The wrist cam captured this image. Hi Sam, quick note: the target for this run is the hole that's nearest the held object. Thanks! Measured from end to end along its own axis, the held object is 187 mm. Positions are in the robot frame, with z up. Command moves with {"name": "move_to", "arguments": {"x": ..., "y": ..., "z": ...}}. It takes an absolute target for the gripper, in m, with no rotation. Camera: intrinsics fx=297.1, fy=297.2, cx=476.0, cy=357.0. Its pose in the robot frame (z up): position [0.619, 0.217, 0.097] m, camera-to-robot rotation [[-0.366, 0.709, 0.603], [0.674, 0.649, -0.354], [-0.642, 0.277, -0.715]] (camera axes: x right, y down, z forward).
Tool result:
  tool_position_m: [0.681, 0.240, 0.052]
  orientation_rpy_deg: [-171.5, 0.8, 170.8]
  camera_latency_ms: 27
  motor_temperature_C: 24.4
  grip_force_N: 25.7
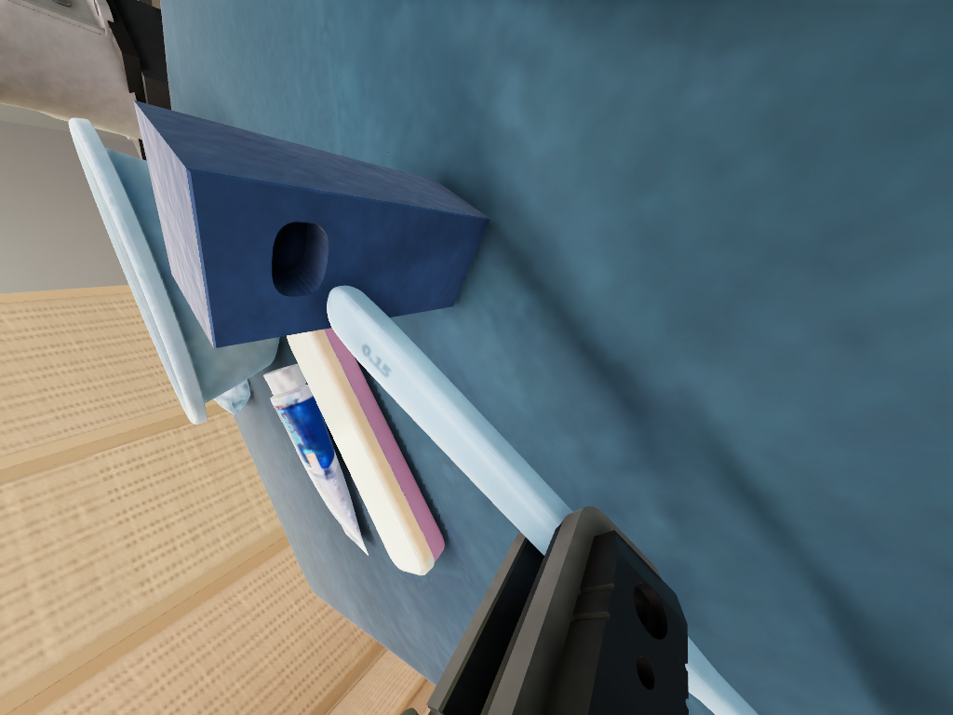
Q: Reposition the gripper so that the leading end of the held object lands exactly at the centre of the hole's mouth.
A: {"name": "move_to", "arguments": {"x": 0.674, "y": 0.236, "z": 0.058}}
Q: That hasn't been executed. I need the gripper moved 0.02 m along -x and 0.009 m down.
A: {"name": "move_to", "arguments": {"x": 0.661, "y": 0.240, "z": 0.043}}
